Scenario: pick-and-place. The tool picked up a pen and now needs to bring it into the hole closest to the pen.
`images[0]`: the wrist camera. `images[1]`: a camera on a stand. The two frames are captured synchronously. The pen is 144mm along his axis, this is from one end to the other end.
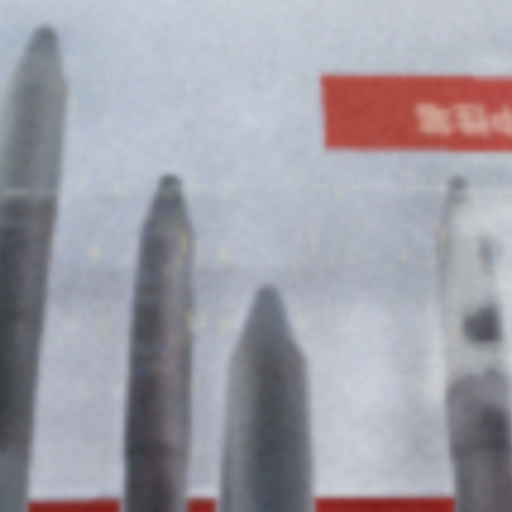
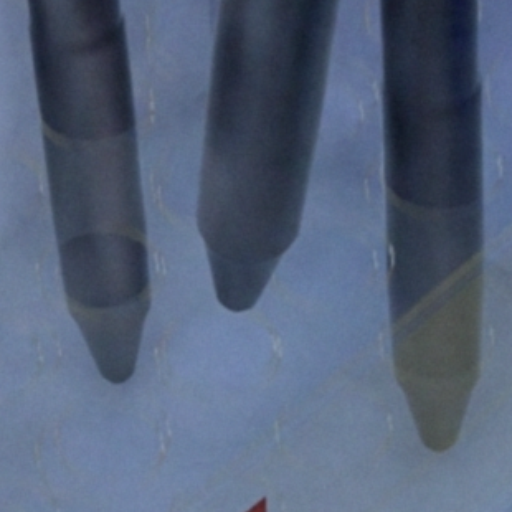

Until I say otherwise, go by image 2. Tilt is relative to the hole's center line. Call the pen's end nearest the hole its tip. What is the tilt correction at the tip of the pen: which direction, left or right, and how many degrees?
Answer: Right, 6°
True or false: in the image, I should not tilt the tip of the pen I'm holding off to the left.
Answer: True
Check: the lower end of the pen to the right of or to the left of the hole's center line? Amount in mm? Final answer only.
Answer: right, 2 mm
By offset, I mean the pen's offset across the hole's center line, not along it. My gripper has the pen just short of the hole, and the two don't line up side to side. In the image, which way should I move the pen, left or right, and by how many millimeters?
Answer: Left, 2 mm
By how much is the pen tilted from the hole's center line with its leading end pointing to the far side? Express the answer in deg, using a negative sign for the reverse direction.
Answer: 4
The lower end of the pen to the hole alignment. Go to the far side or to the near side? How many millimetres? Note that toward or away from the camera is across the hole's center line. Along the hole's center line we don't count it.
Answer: far side, 2 mm
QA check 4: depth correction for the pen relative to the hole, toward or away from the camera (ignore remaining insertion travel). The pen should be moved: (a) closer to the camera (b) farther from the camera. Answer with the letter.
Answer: b
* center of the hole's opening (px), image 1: (267, 251)
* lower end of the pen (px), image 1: (267, 291)
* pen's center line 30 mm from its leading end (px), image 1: (266, 477)
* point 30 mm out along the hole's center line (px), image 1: (271, 439)
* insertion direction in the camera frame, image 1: [-0.03, -0.87, 0.49]
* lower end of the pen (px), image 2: (236, 302)
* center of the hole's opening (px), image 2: (218, 349)
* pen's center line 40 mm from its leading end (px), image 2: (274, 36)
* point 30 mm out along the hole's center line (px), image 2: (211, 147)
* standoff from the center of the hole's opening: 9 mm
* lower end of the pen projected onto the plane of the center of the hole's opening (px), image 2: (238, 360)
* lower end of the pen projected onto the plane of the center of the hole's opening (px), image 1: (266, 238)
